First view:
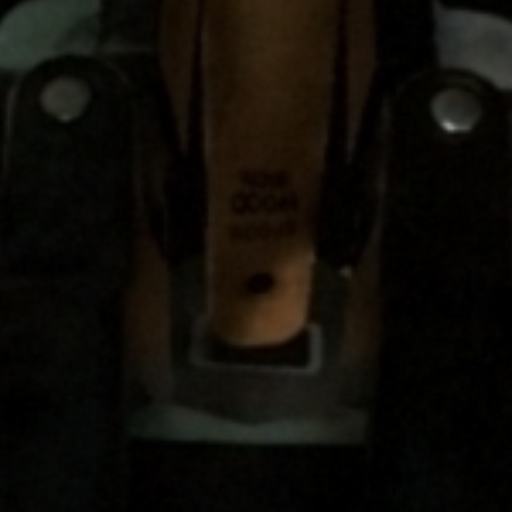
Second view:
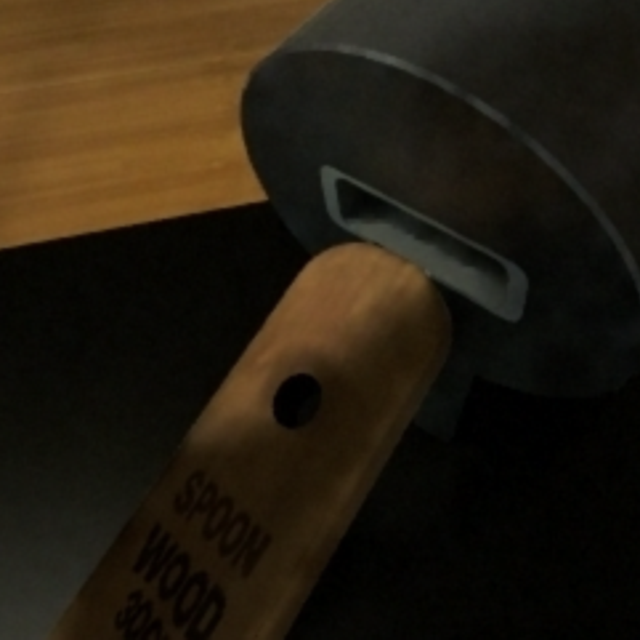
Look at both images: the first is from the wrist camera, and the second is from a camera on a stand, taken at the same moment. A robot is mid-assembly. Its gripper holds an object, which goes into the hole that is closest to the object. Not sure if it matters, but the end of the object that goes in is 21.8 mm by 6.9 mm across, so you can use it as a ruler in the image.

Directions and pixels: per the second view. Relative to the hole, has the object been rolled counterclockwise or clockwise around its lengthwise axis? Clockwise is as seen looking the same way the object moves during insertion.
Counterclockwise
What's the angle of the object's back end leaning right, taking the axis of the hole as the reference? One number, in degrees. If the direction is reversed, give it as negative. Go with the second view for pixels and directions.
4
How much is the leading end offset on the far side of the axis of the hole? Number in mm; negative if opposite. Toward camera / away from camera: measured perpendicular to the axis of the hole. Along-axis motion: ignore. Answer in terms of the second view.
0.0
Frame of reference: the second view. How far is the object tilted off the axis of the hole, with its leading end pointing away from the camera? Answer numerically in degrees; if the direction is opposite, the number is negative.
-11
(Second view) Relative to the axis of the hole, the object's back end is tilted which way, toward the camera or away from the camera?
Away
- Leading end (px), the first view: (256, 336)
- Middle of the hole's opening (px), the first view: (256, 343)
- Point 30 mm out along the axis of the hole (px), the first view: (258, 273)
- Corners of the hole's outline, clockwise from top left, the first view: (204, 318), (312, 327), (310, 370), (198, 361)
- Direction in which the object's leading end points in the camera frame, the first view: [-0.05, 0.72, 0.69]
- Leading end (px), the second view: (403, 262)
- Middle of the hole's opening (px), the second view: (417, 242)
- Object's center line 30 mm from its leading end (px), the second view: (261, 480)
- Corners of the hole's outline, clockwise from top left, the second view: (333, 172), (511, 266), (503, 314), (341, 222)
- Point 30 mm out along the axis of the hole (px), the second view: (267, 439)
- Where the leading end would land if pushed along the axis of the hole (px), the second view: (417, 242)
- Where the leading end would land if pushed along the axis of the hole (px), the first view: (256, 343)
